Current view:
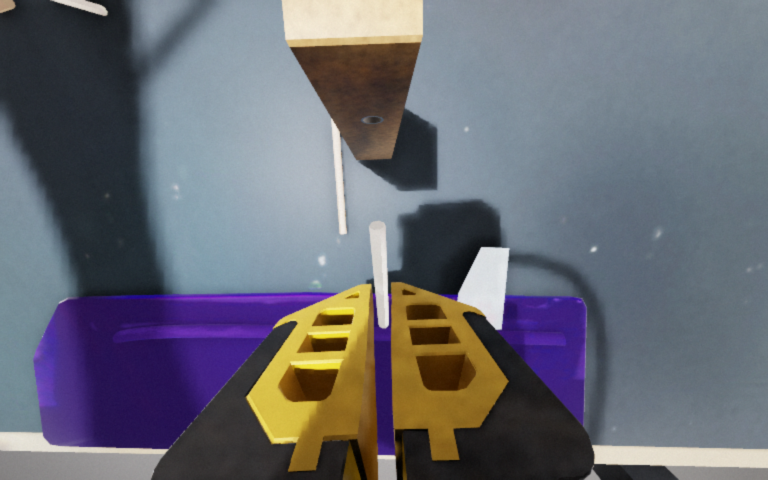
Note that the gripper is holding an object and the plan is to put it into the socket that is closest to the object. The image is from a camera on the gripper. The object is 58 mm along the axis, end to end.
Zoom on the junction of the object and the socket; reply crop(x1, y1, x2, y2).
crop(200, 40, 520, 360)
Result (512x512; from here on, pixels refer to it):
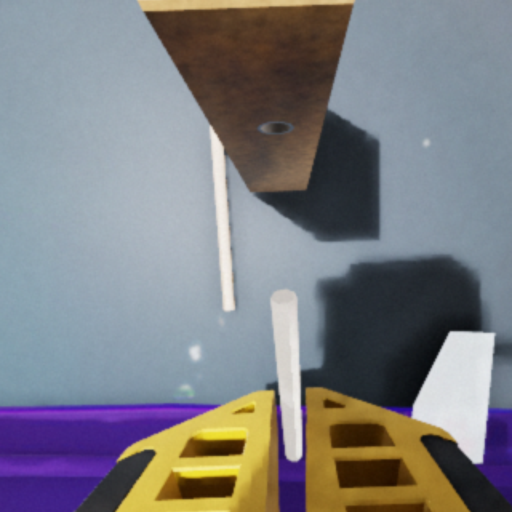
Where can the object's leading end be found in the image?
(283, 296)
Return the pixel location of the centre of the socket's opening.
(275, 128)
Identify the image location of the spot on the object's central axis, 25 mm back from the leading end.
(289, 381)
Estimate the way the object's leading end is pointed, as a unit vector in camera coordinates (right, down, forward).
[-0.03, -0.75, -0.67]
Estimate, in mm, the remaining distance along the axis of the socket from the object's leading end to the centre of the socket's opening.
31.0 mm
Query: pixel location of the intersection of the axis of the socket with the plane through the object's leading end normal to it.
(283, 293)
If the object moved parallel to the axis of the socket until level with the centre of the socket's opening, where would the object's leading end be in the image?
(275, 118)
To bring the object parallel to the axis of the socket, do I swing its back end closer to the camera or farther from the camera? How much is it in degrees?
32° closer
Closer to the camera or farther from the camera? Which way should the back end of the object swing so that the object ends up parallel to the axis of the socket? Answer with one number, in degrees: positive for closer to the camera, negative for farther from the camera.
32
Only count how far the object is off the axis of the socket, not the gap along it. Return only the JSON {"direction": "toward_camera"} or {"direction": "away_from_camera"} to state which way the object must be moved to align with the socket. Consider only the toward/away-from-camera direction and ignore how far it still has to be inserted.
{"direction": "away_from_camera"}
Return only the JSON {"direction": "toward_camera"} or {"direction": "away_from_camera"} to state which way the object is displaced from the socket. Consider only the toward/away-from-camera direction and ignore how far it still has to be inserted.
{"direction": "toward_camera"}
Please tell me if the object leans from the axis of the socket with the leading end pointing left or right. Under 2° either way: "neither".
neither
